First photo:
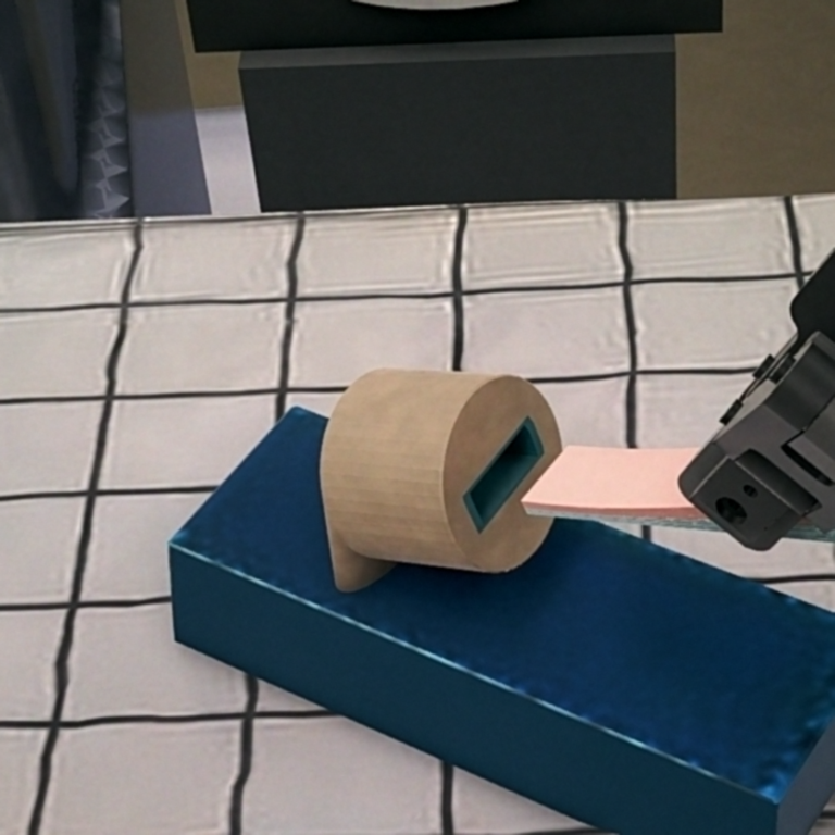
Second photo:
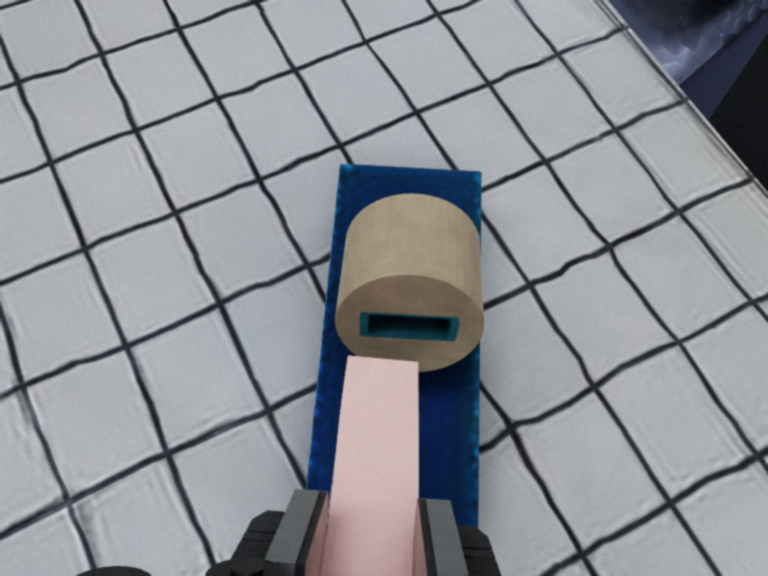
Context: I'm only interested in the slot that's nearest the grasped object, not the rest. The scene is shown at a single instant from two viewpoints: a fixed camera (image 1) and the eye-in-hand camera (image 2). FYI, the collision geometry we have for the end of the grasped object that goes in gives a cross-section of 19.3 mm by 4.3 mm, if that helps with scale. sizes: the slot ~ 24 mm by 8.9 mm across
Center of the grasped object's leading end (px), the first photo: [547, 479]
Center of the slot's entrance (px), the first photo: [504, 473]
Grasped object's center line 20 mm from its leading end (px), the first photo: [623, 481]
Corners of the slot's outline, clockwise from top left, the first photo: [525, 423], [539, 454], [483, 524], [468, 493]
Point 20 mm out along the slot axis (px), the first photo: [579, 480]
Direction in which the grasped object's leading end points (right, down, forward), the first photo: [-0.74, 0.00, 0.68]
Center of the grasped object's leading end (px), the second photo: [383, 362]
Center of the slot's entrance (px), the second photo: [409, 327]
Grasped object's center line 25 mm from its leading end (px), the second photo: [377, 439]
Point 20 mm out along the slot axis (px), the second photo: [406, 382]
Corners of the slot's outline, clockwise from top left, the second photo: [367, 314], [451, 319], [449, 339], [367, 334]
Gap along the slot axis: 18 mm
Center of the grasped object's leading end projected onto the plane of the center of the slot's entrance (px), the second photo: [386, 312]
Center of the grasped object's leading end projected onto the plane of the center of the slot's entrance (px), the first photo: [479, 473]

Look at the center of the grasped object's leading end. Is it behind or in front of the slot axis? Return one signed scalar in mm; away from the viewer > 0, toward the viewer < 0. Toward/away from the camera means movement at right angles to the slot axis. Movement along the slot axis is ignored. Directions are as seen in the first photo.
-9

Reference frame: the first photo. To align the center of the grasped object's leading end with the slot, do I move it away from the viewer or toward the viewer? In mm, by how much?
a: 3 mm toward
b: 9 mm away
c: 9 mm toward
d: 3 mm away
b

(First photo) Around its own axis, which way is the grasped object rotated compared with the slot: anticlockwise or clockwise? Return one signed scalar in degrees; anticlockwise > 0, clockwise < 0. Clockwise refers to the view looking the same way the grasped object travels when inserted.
-1

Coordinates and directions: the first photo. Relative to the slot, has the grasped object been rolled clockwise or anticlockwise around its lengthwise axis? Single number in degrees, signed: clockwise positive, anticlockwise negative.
1

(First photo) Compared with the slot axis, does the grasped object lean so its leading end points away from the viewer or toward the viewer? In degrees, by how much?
3 deg away

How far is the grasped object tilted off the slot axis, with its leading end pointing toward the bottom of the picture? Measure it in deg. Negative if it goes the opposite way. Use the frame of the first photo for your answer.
3

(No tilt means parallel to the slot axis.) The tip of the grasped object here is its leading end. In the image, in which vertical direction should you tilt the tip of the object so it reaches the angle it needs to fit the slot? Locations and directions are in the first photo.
Up

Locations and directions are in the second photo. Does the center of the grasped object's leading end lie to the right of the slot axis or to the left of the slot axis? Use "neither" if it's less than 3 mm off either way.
Left
